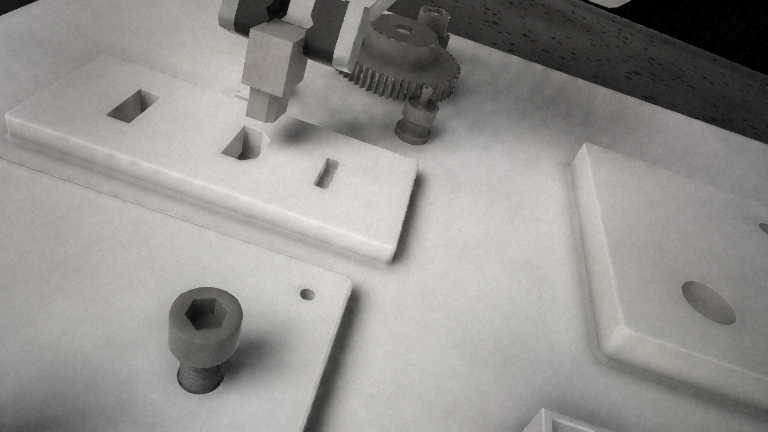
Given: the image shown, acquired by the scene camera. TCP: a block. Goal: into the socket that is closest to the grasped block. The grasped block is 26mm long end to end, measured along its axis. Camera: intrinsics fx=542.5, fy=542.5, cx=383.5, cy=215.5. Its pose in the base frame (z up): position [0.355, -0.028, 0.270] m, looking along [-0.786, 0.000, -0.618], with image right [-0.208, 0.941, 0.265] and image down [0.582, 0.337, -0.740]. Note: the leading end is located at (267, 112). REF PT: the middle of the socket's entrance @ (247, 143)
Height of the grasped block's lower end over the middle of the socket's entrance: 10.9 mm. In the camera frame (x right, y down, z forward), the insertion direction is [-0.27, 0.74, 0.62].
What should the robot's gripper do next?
Swing the block's upper end 2 degrees left and 9 degrees toward the camera, pivoting on its leading end. Move the block 4.6 mm left and 2.7 mm toward the camera. Then slide it straight in.
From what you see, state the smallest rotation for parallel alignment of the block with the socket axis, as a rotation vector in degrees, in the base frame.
[-1, 9, 0]
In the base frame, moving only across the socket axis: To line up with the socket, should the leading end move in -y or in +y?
-y
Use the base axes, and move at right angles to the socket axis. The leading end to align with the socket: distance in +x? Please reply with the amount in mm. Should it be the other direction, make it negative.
4.0
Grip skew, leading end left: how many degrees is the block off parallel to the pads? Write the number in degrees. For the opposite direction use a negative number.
0
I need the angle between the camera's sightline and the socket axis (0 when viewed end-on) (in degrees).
56 degrees
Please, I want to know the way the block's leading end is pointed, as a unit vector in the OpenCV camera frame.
[-0.28, 0.83, 0.48]
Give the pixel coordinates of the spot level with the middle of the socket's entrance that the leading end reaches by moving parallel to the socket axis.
(263, 141)
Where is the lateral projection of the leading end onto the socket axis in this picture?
(251, 114)
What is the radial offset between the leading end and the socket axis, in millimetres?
5.3 mm
